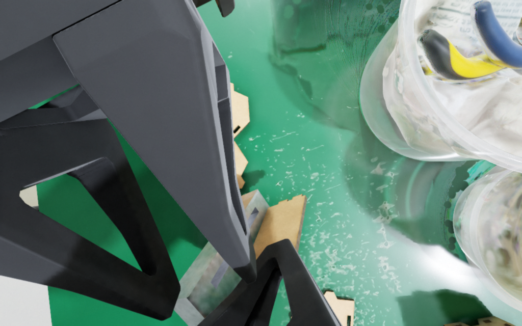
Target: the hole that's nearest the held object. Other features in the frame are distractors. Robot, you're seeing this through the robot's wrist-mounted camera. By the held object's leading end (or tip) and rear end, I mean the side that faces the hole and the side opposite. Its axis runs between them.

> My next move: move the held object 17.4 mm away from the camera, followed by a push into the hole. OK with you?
Not yet. That move goes the wrong way. Swing the held object's rear end 4° toward the camera, pivoting on its leading end. Roll it 2° clockwise, as seen from its rear end. Shift the held object 17.4 mm toward the camera. Then slide it straight in.
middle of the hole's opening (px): (239, 240)
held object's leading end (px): (259, 234)
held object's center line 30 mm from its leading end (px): (300, 222)
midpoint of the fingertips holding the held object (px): (280, 246)
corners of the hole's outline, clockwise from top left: (255, 206), (259, 211), (216, 289), (210, 282)
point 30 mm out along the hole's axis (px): (280, 228)
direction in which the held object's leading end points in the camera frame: [-0.81, 0.37, 0.45]
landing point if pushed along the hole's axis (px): (256, 235)
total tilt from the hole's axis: 4°
